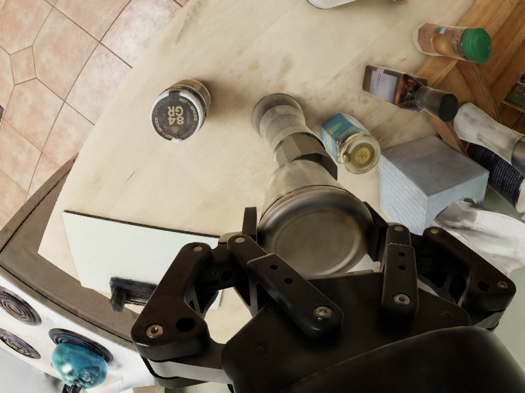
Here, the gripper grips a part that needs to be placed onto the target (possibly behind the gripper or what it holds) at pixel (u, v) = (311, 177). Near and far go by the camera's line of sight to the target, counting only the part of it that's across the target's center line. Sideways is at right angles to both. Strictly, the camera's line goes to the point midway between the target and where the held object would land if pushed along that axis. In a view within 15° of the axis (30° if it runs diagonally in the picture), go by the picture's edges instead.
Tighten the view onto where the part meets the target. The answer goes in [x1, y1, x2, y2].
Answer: [210, 110, 370, 270]
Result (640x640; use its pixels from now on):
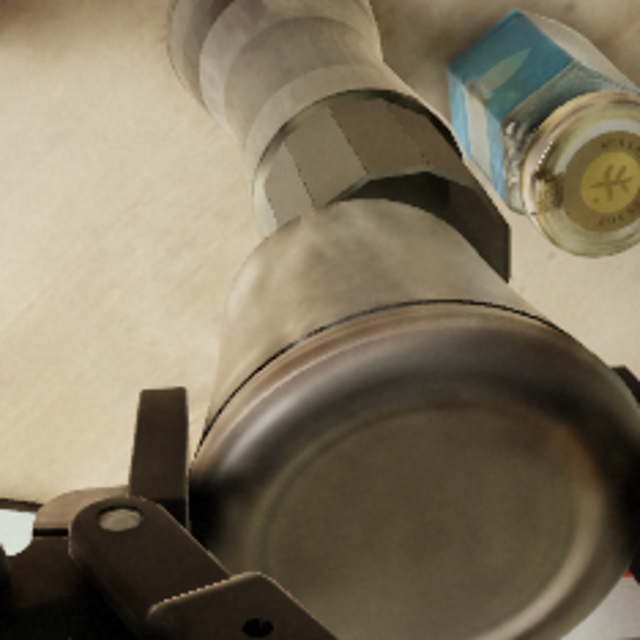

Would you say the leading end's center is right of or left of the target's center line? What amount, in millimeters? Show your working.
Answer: Leading end at (358, 323), target at (404, 270)
Gap along the axis ≈ 10.6 mm
Pushed straight on, it lands at (346, 294)
Its miss has a component of 63.3 px left
Scale that way ≈ 5.37 px/mm
Offset = 63.3 / 5.37 = 11.8 mm
Answer: Left, 11.8 mm

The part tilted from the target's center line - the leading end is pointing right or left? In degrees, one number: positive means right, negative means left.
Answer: 2

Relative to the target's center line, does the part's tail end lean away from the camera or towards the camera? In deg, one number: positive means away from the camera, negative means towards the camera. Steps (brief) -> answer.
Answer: Leading end at (358, 323)
50 mm back along its center line: (413, 493)
If it were straight, that would be at (434, 505)
The difference has a component of 18.6 px towards the camera
At about 5.18 px/mm, that's 18.6 / 5.18 = 3.6 mm
Its tail end leans asin(3.6 / 50) = 4° that way, so its leading end points away from the camera
Answer: -4

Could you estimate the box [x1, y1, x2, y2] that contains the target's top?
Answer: [292, 164, 511, 367]

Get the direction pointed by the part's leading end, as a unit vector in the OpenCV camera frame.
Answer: [-0.04, -0.49, 0.87]

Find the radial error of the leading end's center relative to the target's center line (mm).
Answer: 11.8 mm
